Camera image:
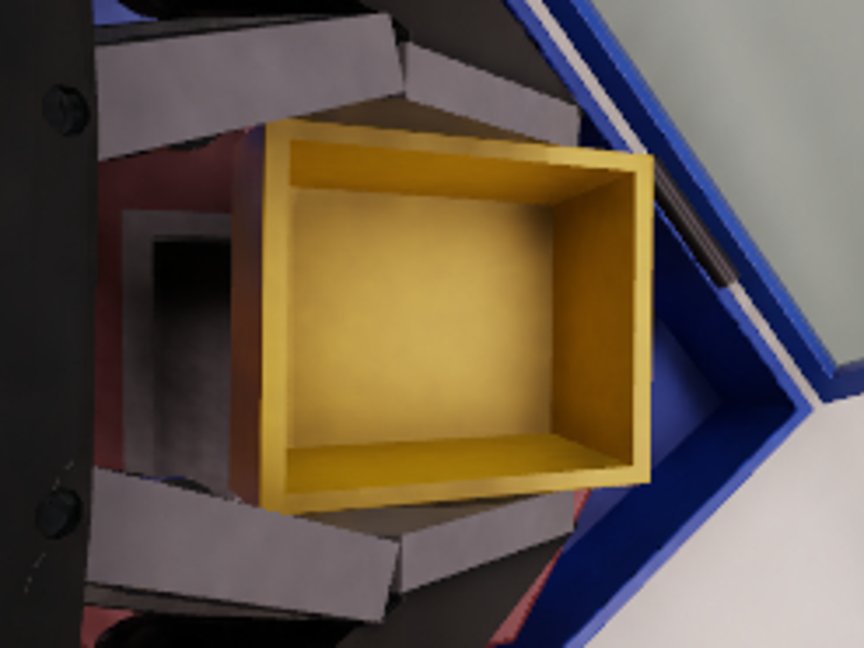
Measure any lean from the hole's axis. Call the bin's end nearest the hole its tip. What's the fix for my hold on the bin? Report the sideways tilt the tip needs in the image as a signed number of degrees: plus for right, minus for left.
-4°
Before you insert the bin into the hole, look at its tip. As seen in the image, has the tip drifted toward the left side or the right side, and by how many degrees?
The right side, 4 degrees
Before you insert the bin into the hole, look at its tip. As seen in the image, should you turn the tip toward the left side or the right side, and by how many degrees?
The left side, 4 degrees
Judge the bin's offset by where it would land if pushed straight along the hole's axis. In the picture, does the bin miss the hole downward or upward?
It misses upward in the picture.
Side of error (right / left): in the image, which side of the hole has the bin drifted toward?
Right
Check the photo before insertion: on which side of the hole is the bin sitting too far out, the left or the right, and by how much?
The right, 4 mm
